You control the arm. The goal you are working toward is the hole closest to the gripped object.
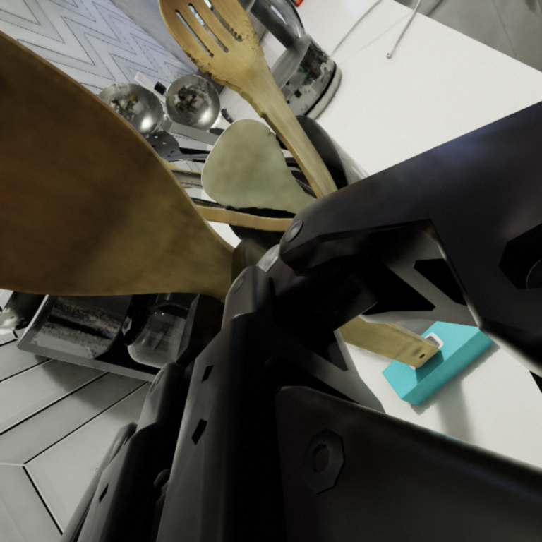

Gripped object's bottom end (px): (425, 355)
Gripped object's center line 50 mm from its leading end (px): (395, 342)
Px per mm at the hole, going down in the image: 1.3
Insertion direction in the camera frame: [0.73, 0.41, 0.54]
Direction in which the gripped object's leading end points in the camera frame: [0.71, 0.34, 0.62]
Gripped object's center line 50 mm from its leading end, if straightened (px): (391, 335)
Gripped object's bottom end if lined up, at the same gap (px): (422, 350)
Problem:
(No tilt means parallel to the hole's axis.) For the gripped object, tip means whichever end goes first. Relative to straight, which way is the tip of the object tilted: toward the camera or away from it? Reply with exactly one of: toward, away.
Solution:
away
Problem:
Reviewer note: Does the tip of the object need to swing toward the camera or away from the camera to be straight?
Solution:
The tip needs to swing 6° toward the camera.
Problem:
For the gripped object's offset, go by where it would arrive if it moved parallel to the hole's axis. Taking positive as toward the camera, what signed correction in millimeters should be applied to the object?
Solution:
-4.4 mm
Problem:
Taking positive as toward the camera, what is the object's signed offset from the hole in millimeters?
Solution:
+4.4 mm
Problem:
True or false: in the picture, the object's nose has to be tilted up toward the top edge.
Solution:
False
